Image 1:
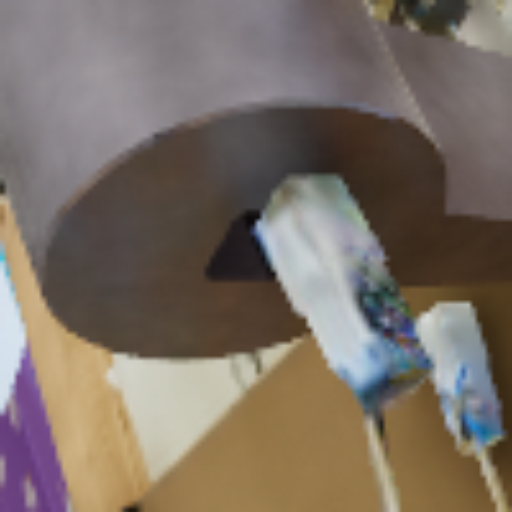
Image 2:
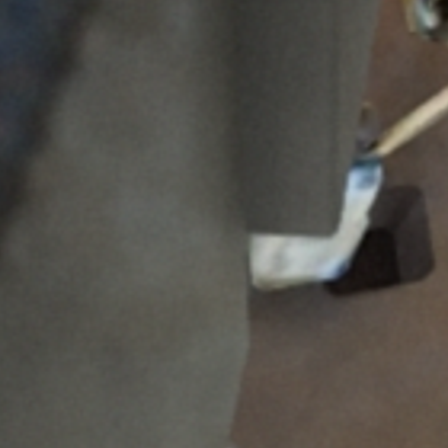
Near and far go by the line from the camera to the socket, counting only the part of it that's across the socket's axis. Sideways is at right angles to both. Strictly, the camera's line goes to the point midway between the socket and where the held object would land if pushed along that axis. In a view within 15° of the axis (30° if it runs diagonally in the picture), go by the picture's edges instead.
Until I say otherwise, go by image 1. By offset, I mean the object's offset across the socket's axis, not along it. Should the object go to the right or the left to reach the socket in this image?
The left
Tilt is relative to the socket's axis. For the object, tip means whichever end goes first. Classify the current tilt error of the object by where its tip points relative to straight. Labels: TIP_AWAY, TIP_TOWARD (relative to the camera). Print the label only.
TIP_TOWARD
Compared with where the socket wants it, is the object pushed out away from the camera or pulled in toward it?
Pulled in
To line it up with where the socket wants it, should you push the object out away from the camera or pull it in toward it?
Push out
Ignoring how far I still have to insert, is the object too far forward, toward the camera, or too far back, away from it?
It's too far forward.
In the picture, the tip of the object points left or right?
left
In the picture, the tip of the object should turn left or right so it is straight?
right
